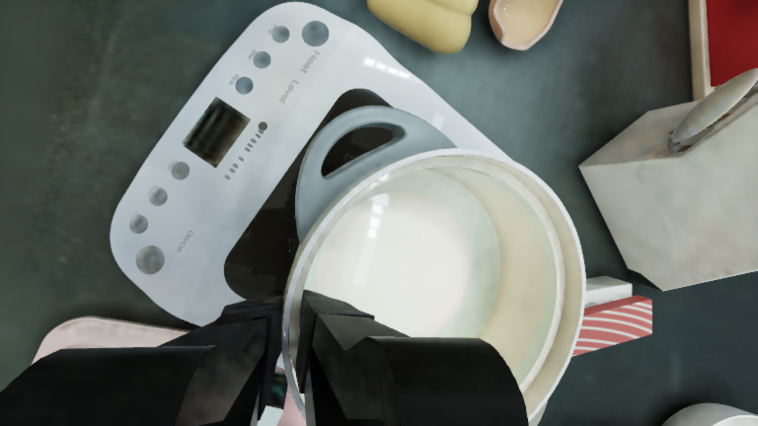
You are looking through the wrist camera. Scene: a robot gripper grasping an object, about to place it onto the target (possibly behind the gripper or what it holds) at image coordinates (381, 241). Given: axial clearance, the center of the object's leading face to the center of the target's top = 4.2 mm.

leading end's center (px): [397, 271]
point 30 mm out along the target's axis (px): [399, 254]
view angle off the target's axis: 18 degrees
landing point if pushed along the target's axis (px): [395, 269]
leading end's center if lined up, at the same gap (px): [383, 243]

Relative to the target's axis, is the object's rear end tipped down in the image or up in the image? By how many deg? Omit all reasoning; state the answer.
down, 2 degrees

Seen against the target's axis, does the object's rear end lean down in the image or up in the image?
down

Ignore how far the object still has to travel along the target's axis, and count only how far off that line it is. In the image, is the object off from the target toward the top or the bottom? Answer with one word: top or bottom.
bottom

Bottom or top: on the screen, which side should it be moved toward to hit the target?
top

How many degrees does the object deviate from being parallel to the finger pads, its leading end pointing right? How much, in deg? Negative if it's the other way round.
-3

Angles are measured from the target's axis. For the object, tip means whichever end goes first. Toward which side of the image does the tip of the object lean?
Left

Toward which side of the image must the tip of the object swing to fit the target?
Right
